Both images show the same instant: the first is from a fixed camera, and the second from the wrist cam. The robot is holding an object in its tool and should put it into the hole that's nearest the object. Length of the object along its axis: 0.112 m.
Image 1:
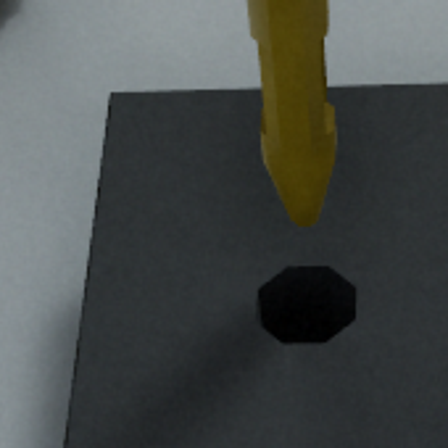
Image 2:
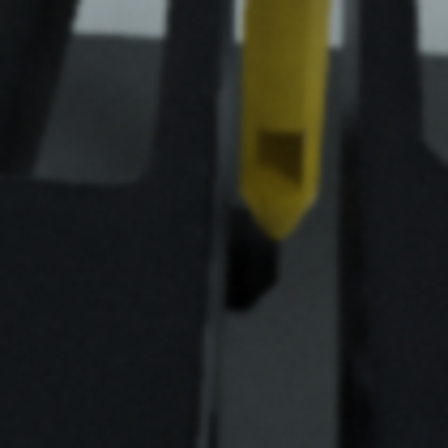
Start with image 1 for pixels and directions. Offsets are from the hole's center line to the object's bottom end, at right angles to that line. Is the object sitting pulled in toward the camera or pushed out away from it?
Pushed out away from the camera, 5 mm.

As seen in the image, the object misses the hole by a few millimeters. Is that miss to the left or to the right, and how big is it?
To the right, 1 mm
